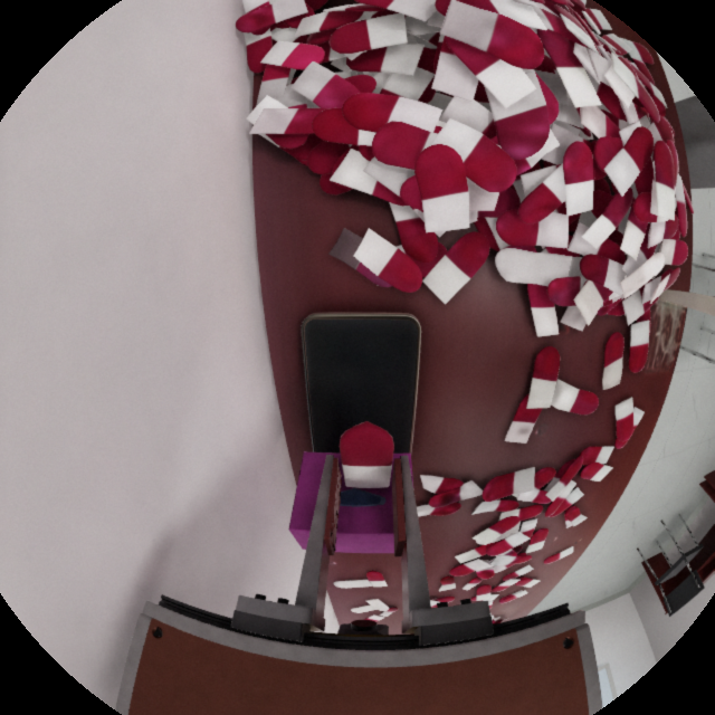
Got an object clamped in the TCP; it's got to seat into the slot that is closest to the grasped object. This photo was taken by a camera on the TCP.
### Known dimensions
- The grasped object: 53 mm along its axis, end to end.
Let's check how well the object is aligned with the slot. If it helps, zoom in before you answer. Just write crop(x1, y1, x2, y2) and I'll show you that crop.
crop(290, 380, 440, 530)
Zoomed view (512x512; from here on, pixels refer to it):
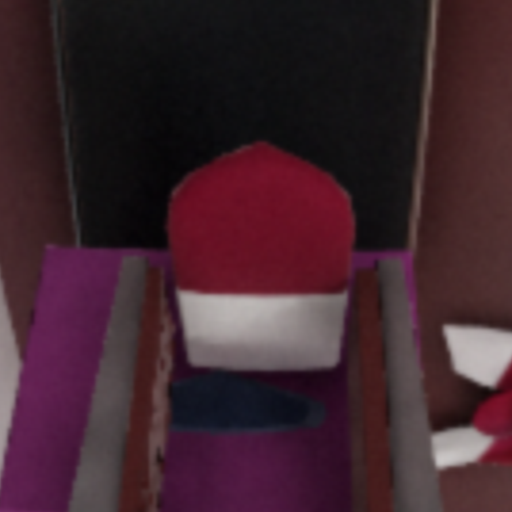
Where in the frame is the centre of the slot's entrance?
[219, 401]
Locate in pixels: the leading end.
[263, 358]
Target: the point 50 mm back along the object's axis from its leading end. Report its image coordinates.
[259, 168]
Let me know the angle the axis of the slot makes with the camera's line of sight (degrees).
26.9 deg
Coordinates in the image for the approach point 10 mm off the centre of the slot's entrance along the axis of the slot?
[215, 372]
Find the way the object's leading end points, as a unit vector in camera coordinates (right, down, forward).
[0.04, 0.79, 0.61]
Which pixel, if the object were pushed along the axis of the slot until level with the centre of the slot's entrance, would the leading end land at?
[263, 366]
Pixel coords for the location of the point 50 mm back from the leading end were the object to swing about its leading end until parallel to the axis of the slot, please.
[254, 162]
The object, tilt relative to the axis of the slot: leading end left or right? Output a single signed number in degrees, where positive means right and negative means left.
-0.5
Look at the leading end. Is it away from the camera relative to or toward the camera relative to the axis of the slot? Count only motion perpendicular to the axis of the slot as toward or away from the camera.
away
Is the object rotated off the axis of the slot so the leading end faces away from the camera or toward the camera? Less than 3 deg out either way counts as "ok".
ok
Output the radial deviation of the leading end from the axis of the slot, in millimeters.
9.6 mm
